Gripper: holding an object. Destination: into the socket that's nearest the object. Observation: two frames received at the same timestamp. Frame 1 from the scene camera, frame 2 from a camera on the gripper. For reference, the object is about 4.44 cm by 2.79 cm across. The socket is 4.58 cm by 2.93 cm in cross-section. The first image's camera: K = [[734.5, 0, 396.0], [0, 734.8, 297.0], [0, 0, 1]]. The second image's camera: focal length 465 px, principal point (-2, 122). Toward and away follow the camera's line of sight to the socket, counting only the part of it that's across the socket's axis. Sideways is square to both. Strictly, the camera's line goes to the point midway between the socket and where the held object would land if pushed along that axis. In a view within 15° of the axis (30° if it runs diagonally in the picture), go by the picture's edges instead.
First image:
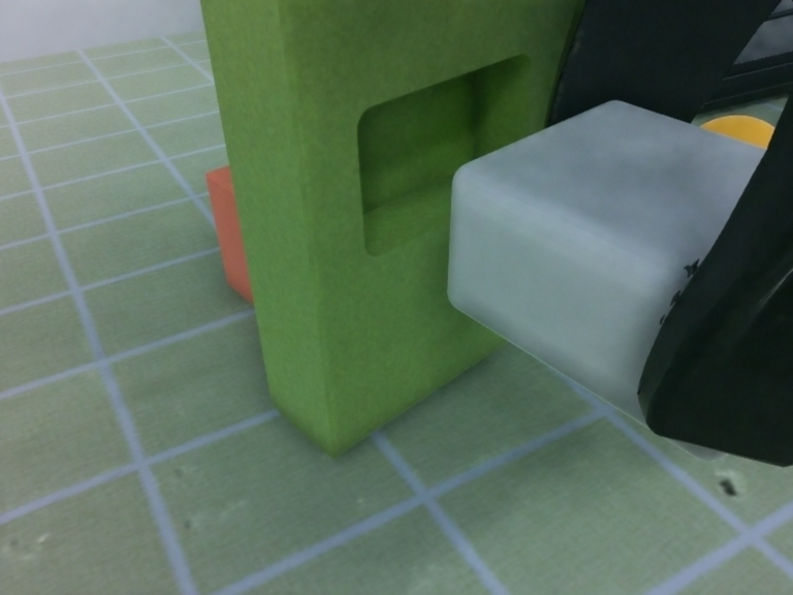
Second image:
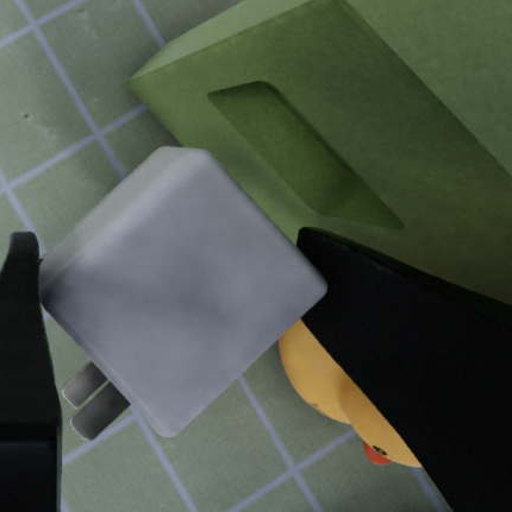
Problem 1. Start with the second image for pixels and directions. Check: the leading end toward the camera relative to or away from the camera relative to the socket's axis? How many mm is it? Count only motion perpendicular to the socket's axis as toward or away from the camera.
4.1 mm away
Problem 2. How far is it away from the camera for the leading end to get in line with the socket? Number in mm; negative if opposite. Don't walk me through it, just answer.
-4.1
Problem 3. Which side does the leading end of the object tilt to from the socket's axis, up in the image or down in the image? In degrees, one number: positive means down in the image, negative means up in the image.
1.5
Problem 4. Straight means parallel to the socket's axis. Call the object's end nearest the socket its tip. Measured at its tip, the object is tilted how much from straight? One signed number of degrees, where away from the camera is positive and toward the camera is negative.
-1.9°
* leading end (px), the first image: (526, 196)
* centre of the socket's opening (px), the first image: (451, 153)
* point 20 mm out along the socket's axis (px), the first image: (533, 185)
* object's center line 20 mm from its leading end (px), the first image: (620, 238)
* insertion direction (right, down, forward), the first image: [-0.67, -0.40, 0.62]
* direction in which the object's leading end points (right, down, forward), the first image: [-0.67, -0.44, 0.60]
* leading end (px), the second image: (241, 205)
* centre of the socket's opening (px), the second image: (294, 154)
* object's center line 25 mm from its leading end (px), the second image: (169, 272)
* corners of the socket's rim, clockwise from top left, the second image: (202, 93), (267, 78), (412, 232), (315, 213)
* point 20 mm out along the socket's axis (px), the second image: (238, 209)
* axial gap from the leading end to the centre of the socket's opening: 17.4 mm
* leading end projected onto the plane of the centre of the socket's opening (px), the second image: (289, 159)
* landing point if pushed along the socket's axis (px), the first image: (457, 168)
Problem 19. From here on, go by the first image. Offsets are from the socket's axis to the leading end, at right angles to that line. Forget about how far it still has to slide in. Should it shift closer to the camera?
Yes
